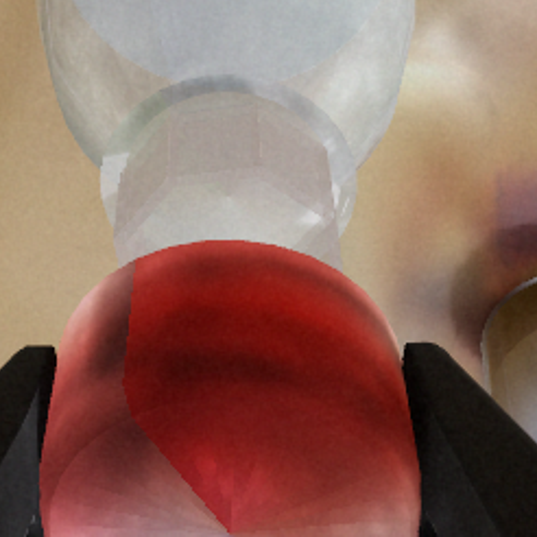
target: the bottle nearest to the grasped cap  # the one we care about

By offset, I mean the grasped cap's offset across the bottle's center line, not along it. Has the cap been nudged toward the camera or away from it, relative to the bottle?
Toward it
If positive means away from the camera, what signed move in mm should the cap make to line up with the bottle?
+7.1 mm
